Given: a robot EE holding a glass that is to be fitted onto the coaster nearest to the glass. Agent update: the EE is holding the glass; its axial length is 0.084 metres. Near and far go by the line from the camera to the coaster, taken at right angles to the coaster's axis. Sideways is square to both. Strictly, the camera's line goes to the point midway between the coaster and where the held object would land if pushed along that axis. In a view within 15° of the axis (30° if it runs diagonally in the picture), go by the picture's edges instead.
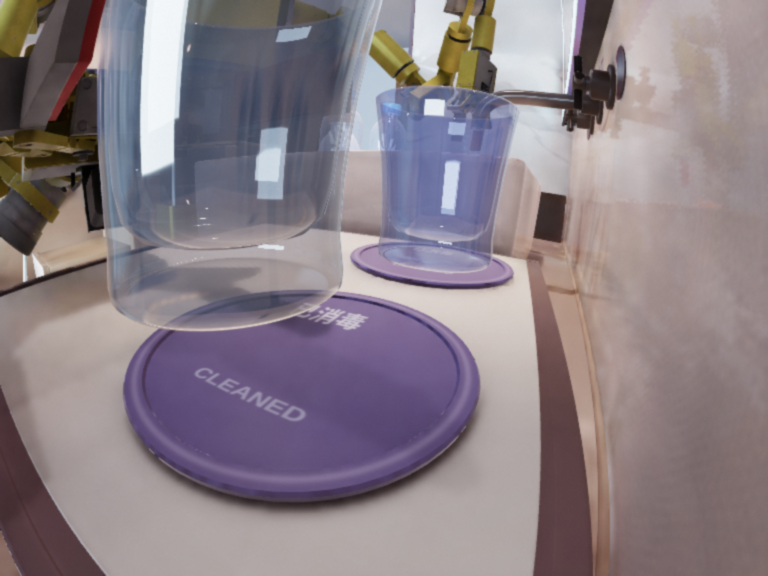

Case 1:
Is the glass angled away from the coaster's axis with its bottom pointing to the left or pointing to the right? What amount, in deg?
0°
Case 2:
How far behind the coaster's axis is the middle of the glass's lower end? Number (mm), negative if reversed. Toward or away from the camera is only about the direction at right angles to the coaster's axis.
+13
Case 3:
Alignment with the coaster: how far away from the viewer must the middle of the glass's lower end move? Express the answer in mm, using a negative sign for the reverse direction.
-13
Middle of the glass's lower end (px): [226, 283]
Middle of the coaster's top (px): [299, 350]
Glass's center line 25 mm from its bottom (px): [223, 187]
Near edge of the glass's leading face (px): [215, 335]
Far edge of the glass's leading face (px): [233, 255]
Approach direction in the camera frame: [-0.06, 0.95, 0.32]
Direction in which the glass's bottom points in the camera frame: [-0.07, 0.95, 0.32]
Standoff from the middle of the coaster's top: 15 mm
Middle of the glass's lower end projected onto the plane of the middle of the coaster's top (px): [231, 332]
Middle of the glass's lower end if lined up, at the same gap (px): [297, 296]
